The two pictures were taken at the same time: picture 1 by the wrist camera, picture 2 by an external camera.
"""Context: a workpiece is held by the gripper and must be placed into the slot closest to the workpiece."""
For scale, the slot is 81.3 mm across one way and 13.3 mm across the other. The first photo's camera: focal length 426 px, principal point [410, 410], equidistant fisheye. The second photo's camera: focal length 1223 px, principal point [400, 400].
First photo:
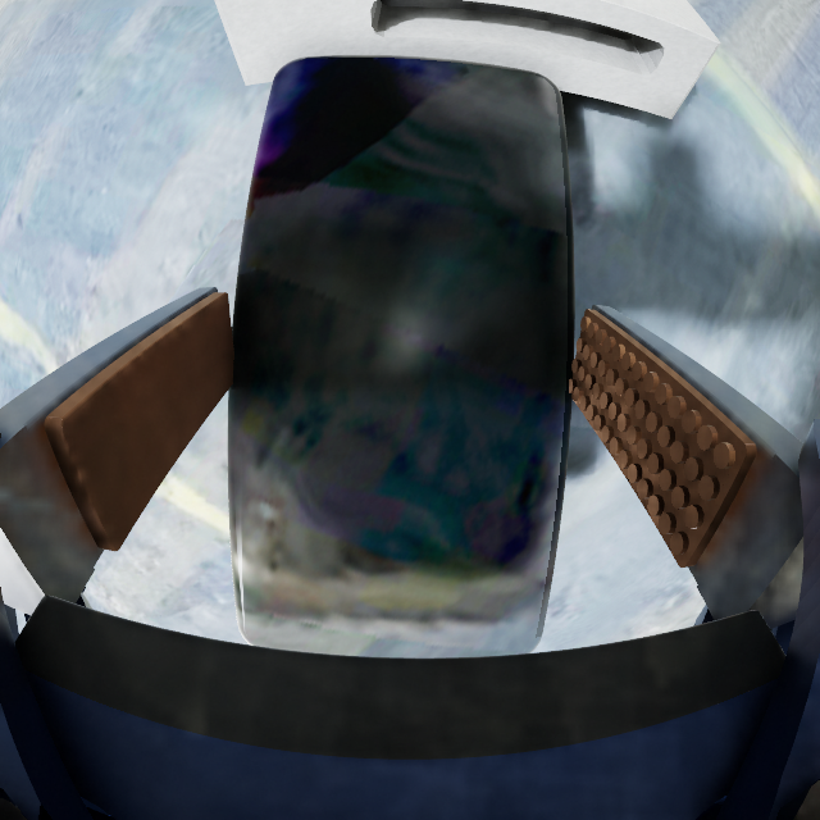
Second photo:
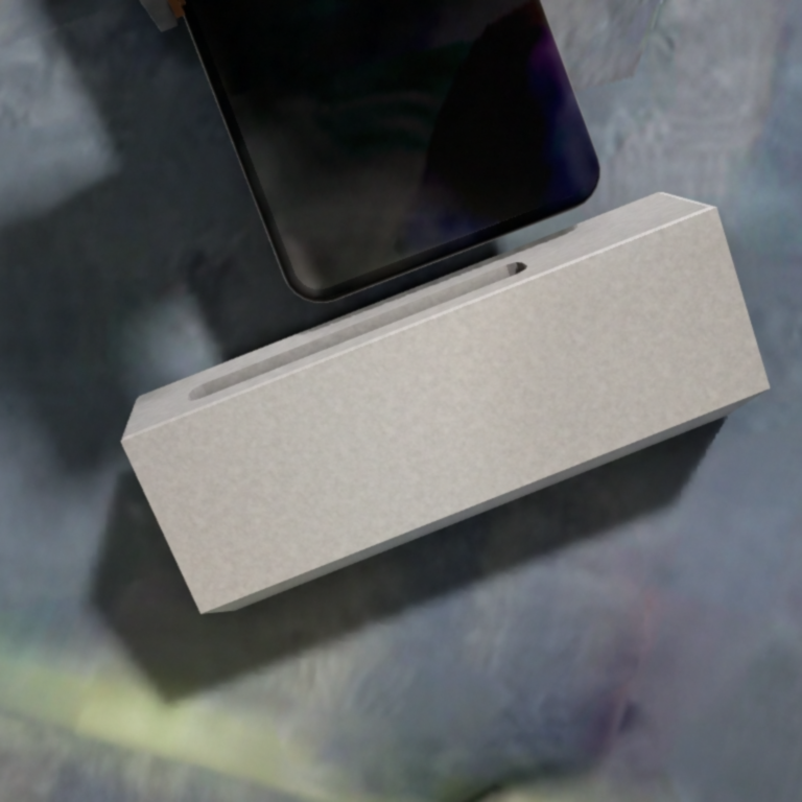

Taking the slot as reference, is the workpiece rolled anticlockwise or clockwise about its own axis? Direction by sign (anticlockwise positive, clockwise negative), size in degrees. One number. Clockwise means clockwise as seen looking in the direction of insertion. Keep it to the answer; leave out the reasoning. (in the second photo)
-2
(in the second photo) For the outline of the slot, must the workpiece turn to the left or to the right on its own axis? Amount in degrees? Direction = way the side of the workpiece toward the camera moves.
Right, 2°
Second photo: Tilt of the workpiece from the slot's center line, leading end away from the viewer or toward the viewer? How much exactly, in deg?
Toward, 13°
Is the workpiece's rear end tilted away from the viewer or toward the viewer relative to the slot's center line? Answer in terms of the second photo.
Away
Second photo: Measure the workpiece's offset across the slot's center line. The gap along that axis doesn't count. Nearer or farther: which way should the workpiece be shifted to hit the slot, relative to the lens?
Nearer
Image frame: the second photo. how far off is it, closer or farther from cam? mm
farther, 14 mm
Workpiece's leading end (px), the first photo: [419, 64]
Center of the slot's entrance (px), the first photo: [525, 28]
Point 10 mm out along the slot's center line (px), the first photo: [531, 45]
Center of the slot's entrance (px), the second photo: [356, 330]
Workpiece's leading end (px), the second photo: [454, 254]
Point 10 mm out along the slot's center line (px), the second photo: [340, 289]
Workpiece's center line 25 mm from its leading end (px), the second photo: [416, 153]
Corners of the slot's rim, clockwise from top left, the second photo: [189, 389], [518, 259], [531, 268], [186, 404]
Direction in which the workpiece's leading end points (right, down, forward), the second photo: [0.35, 0.93, 0.06]
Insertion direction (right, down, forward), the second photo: [0.35, 0.90, 0.28]
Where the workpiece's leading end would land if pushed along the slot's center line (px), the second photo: [461, 276]
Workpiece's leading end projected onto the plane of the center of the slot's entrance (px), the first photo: [420, 54]
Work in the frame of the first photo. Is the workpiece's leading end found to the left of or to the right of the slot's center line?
Left
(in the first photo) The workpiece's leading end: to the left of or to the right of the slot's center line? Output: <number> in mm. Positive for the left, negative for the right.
+30
